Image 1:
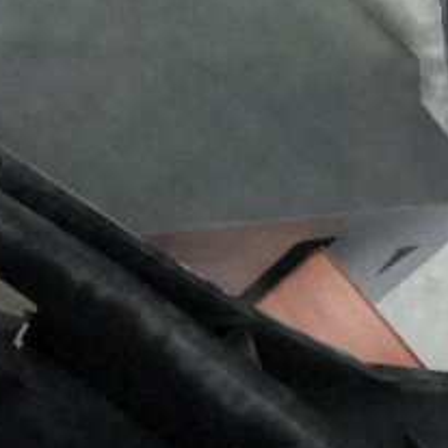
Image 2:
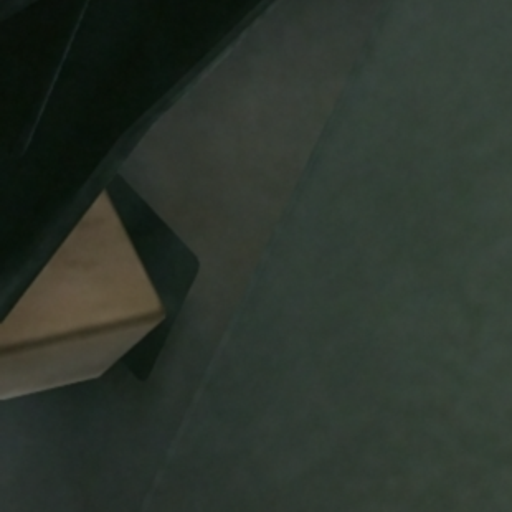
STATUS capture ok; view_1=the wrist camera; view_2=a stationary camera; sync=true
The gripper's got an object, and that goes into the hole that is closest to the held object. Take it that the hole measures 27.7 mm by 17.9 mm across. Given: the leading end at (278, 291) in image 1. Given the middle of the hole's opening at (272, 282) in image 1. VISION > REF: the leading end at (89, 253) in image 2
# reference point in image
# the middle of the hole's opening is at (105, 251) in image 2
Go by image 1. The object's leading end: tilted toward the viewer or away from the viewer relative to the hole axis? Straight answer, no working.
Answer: Toward

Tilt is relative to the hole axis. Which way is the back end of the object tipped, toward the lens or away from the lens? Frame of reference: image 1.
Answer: Away from the lens
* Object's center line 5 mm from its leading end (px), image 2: (56, 259)
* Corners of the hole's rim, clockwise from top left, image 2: (67, 119), (202, 262), (144, 385), (13, 241)
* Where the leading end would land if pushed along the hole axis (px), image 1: (271, 282)
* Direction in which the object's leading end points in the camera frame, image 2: [0.64, -0.14, 0.76]
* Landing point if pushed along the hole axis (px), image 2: (103, 251)
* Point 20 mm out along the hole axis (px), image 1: (329, 363)
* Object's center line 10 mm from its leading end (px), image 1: (310, 329)
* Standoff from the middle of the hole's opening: 2 mm

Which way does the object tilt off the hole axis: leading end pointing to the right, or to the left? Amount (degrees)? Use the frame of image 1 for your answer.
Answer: 5 degrees left
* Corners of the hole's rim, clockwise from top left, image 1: (203, 328), (297, 242), (339, 236), (249, 317)

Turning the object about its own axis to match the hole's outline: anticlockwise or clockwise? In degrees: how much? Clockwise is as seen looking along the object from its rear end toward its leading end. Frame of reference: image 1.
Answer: 23 degrees anticlockwise

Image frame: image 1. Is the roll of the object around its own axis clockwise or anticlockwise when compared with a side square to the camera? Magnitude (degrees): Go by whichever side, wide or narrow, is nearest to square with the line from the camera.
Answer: 3 degrees anticlockwise

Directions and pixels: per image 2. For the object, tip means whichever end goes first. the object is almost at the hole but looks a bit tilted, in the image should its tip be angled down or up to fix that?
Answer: its tip should be angled down.

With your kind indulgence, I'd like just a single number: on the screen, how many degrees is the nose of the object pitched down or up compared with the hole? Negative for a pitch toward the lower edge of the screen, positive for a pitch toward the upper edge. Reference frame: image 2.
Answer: +5°
